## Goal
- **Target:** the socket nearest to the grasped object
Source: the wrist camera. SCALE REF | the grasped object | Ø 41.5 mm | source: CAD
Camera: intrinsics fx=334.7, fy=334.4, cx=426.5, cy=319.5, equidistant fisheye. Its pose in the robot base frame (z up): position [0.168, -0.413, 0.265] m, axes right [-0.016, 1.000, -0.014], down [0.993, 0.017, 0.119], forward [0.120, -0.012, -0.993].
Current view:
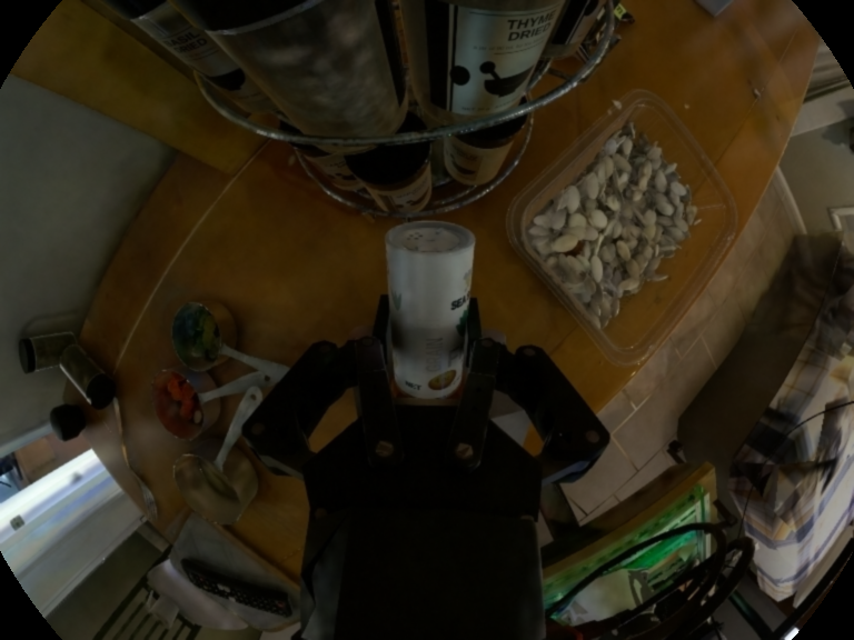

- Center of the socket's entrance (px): (428, 384)
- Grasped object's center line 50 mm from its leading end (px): (429, 308)
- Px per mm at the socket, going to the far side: 1.1
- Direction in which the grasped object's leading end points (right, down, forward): [-0.01, 0.81, 0.59]
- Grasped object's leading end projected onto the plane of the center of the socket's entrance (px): (427, 378)
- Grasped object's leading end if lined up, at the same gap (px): (428, 382)

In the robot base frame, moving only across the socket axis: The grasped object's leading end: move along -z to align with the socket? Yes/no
No

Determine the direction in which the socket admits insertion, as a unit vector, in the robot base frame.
[0.90, 0.00, -0.43]

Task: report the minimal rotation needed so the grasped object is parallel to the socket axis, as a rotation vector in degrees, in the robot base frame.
[0, -4, 0]

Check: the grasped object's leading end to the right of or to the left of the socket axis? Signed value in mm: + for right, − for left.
-0.6

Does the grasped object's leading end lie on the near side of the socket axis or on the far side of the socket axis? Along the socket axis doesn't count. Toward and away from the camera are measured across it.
Far side

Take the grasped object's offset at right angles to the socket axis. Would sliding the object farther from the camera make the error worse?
Yes

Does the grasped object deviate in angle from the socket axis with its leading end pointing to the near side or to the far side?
Far side

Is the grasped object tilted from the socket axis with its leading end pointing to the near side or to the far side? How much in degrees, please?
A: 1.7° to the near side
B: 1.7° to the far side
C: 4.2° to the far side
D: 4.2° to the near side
C
